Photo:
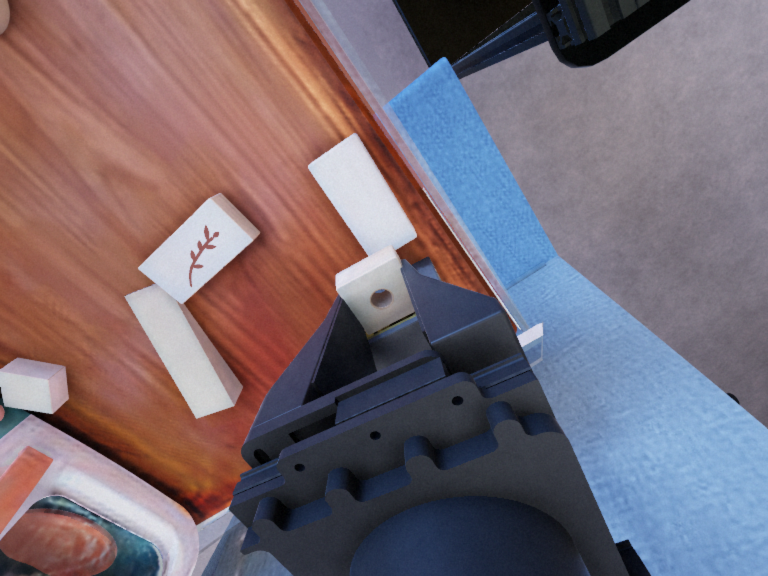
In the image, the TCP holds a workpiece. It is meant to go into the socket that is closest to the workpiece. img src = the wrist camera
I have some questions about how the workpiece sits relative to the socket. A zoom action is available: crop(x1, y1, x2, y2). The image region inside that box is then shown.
crop(310, 230, 480, 400)
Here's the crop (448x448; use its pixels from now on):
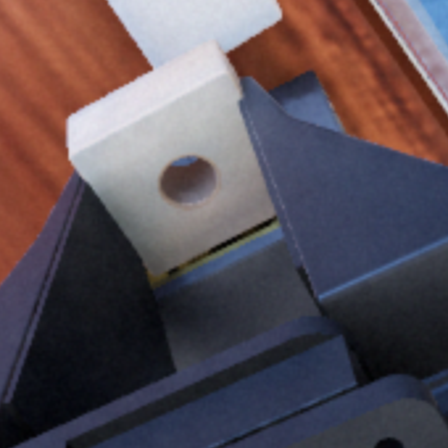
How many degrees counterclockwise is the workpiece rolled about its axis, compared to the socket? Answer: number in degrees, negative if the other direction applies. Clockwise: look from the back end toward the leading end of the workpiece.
2.5
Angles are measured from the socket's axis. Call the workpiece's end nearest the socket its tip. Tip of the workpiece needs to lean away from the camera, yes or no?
No
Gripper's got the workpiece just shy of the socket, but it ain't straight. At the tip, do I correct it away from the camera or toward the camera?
Toward
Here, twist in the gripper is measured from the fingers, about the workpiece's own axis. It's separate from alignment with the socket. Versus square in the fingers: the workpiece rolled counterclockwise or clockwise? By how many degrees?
Counterclockwise, 2.8°
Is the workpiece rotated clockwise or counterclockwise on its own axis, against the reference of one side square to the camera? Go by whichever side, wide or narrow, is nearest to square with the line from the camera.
Clockwise
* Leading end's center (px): [221, 219]
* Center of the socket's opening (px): [190, 239]
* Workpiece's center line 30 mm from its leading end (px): [142, 94]
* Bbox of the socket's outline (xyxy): [113, 180, 273, 302]
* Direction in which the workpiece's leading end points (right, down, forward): [0.47, 0.75, 0.47]
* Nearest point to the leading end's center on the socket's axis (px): [186, 233]
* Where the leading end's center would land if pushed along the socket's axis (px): [225, 225]
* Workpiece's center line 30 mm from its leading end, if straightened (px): [140, 88]
